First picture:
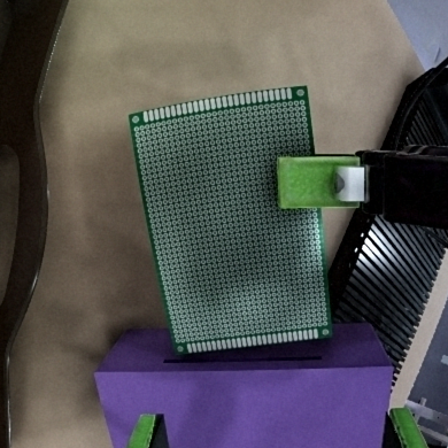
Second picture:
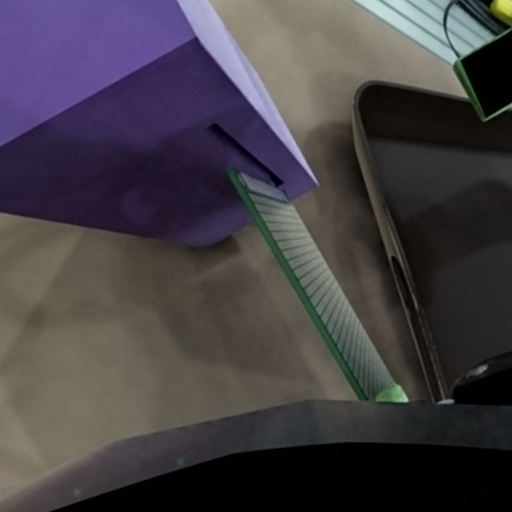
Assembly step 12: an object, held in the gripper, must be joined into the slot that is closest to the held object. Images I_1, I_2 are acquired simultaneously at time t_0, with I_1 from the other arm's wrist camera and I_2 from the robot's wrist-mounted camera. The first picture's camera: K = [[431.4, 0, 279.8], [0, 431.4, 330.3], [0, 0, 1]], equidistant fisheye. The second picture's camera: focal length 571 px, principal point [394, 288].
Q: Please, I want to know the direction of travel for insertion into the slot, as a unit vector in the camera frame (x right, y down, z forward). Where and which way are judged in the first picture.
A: [0.02, 0.92, 0.40]
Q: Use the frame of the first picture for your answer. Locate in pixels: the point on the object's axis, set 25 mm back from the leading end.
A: [245, 298]
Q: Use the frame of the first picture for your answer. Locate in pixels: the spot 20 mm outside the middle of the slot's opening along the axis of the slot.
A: [239, 323]
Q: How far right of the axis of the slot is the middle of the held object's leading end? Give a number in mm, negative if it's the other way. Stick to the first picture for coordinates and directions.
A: 6
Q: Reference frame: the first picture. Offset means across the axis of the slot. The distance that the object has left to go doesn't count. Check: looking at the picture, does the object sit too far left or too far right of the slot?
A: Too far right
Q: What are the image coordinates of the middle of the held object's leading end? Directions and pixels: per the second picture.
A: [261, 182]
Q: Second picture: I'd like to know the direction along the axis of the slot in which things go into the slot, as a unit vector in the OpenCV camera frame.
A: [-0.48, -0.87, -0.01]
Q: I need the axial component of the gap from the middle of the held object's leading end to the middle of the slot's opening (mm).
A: 8
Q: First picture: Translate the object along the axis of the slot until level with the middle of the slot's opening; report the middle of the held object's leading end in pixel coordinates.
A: [253, 360]
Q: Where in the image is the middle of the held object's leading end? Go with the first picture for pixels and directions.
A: [252, 345]
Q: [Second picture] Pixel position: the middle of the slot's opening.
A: [252, 162]
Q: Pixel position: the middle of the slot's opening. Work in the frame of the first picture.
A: [241, 360]
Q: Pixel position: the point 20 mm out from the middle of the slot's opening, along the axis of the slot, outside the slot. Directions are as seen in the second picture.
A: [284, 220]
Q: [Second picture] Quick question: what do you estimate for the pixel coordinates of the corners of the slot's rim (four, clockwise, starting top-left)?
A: [201, 130], [215, 122], [284, 182], [276, 187]
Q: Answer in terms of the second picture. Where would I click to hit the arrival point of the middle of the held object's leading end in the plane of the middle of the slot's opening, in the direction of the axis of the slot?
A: [248, 158]
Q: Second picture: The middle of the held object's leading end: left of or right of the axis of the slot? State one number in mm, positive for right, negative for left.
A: -1
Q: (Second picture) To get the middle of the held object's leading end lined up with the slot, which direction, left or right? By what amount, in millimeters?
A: 1 mm right
